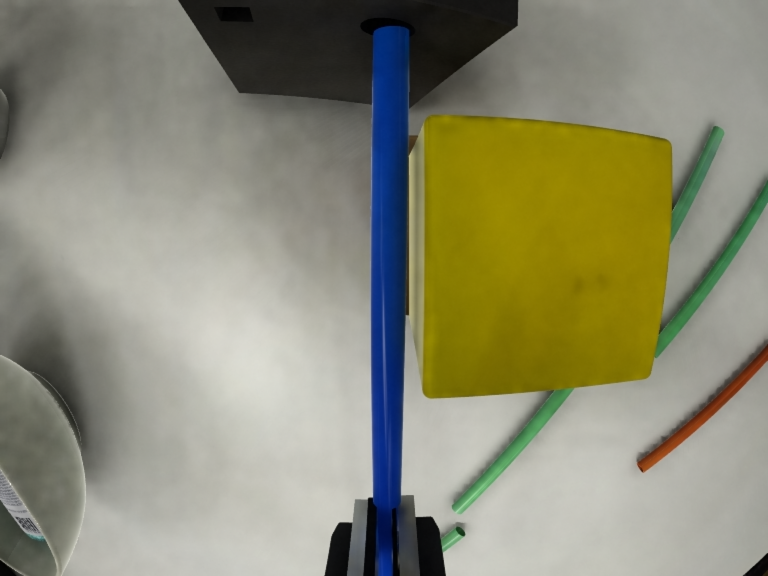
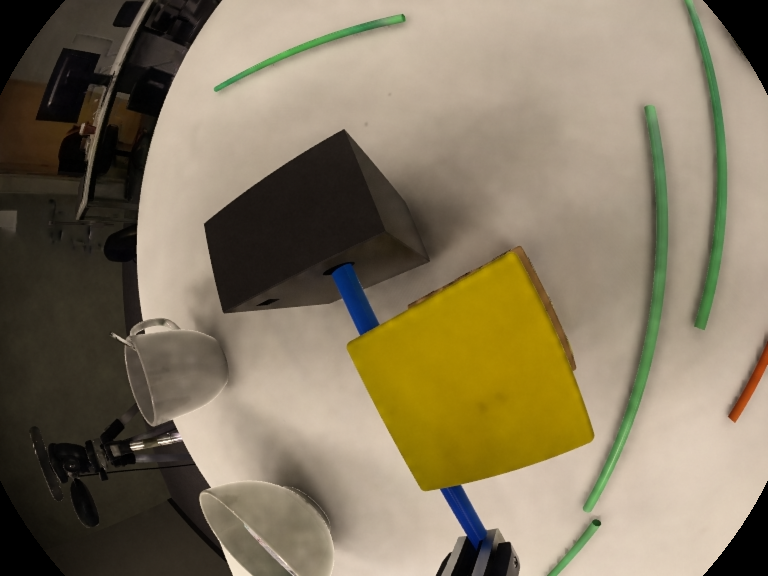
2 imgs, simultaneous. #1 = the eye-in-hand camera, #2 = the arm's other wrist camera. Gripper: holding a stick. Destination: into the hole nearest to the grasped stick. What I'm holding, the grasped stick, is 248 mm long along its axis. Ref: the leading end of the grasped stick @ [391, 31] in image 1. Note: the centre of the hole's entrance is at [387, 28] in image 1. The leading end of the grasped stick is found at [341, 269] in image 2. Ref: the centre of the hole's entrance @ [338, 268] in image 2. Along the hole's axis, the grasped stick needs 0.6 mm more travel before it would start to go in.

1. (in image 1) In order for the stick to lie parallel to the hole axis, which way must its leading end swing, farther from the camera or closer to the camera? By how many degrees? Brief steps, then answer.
Leading end at [391, 31]
50 mm back along its center line: [391, 246]
If it were straight, that would be at [367, 245]
The difference has a component of 0.4 px farther from the camera
At about 0.5 px/mm, that's 0.4 / 0.5 = 0.8 mm
Its rear end leans asin(0.8 / 50) = 1° that way, so its leading end points closer to the camera
Answer: Farther, 1°
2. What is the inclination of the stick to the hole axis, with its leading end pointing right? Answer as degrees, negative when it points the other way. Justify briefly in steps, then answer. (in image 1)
Leading end at [391, 31]
50 mm back along its center line: [391, 246]
If it were straight, that would be at [367, 245]
The difference has a component of 24.8 px right
At about 4.5 px/mm, that's 24.8 / 4.5 = 5.5 mm
Its rear end leans asin(5.5 / 50) = 6° that way, so its leading end points left
Answer: -6
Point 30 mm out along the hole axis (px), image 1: [372, 152]
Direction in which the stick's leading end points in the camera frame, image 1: [0.00, -0.97, -0.23]
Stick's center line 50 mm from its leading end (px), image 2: [404, 395]
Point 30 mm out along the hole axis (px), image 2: [367, 347]
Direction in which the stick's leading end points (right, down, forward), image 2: [-0.45, -0.88, 0.14]
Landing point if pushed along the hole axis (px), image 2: [340, 267]
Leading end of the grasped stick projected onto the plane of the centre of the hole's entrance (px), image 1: [391, 29]
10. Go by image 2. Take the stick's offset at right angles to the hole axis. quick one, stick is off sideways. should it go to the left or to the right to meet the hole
to the left
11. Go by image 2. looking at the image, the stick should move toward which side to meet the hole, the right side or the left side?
the left side
